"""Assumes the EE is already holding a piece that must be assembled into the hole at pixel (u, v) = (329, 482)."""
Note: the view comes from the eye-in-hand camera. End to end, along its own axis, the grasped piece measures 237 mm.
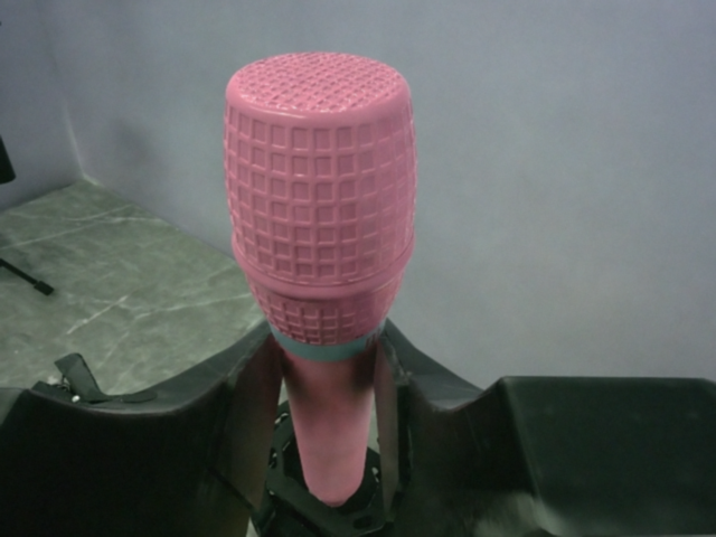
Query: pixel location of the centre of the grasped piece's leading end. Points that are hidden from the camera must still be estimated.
[334, 492]

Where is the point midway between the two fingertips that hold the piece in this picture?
[330, 311]

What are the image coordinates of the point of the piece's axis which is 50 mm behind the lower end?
[333, 459]

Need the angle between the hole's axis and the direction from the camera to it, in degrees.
19°

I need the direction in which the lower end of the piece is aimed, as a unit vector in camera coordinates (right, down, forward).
[-0.03, 0.72, 0.69]

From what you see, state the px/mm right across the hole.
1.5

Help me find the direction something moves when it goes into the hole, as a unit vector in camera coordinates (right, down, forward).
[-0.16, 0.72, 0.67]

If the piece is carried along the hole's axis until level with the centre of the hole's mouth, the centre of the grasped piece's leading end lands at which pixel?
[330, 504]

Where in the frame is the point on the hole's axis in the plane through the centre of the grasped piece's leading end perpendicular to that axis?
[333, 469]

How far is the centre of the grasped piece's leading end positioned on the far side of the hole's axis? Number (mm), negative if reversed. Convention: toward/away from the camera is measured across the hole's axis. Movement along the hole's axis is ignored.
-12.1

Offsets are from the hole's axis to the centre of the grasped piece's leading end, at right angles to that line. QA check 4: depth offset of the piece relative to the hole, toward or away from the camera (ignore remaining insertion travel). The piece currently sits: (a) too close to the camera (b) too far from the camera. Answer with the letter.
a

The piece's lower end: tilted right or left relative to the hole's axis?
Right

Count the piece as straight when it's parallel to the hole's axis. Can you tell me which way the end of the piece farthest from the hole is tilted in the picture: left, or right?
Left

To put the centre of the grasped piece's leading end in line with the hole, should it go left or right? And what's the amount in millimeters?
Left, 5.3 mm

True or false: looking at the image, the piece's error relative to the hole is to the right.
True

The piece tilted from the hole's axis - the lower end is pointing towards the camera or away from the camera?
Away
